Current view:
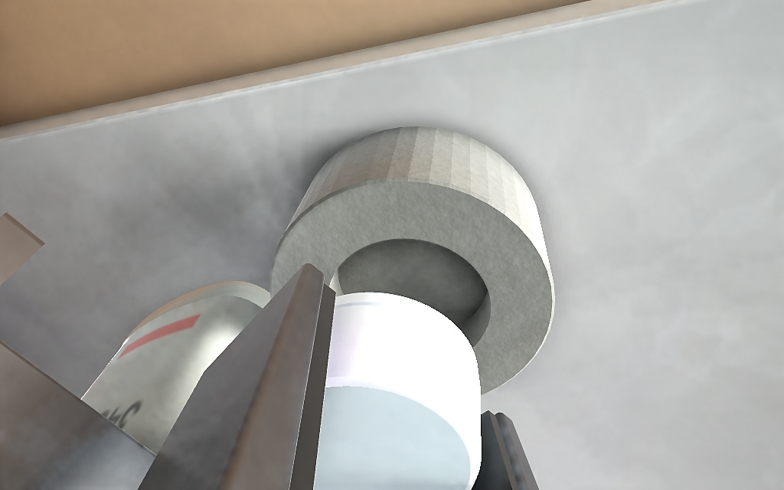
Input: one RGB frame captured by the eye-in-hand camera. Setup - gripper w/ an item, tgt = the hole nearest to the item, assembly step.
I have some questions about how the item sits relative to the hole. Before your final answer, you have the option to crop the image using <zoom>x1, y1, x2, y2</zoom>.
<zoom>180, 30, 640, 490</zoom>
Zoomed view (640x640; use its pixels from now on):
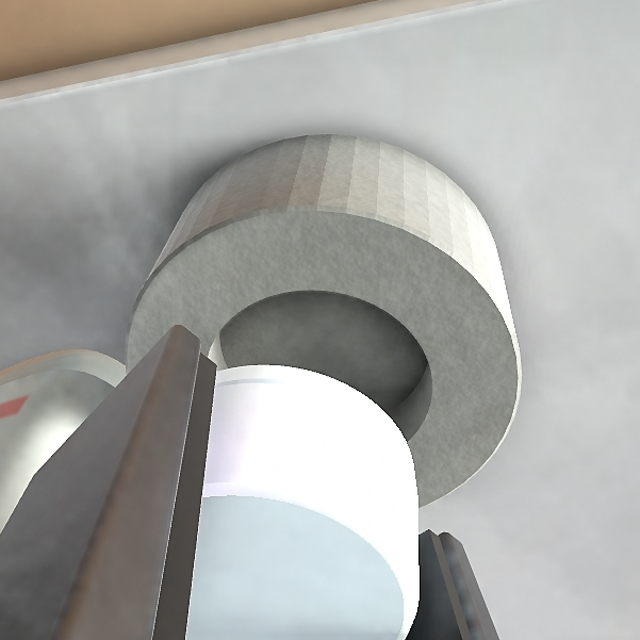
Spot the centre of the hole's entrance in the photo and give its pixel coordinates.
(317, 387)
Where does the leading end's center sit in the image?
(277, 474)
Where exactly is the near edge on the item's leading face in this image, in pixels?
(293, 366)
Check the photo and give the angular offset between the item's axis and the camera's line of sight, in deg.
45°
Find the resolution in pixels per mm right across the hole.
5.8
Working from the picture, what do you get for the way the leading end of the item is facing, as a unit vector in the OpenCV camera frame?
[0.11, -0.52, 0.85]
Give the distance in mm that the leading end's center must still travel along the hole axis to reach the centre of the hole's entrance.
28.4 mm
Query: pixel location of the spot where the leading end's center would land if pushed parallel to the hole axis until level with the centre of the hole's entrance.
(299, 353)
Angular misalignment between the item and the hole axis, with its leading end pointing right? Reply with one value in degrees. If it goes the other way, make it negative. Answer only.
0
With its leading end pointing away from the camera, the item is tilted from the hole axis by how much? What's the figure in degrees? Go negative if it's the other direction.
0
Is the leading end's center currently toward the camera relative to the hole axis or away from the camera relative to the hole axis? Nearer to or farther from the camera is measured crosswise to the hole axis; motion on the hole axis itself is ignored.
toward
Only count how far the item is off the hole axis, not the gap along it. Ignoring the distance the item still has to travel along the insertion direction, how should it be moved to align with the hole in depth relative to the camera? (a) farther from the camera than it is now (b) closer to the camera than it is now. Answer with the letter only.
a
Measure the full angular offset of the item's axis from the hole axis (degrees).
0°
